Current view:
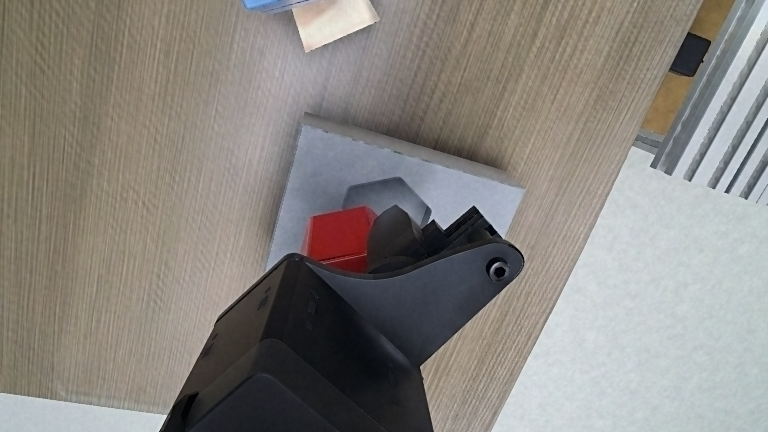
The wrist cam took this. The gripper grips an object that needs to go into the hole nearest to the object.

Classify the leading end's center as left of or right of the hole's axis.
left

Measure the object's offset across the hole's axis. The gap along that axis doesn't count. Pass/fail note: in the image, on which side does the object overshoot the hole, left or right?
Left

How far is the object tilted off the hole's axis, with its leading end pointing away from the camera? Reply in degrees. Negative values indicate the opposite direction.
0

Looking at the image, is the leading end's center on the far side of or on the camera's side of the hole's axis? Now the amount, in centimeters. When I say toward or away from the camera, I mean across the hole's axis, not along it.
far side, 0.1 cm

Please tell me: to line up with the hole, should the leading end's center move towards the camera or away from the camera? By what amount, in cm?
towards, 0.1 cm
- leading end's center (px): (350, 254)
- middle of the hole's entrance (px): (383, 222)
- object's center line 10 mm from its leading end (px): (351, 266)
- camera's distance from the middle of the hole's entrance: 21.4 cm
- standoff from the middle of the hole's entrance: 2.5 cm
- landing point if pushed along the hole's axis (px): (348, 230)
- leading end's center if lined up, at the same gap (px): (389, 246)
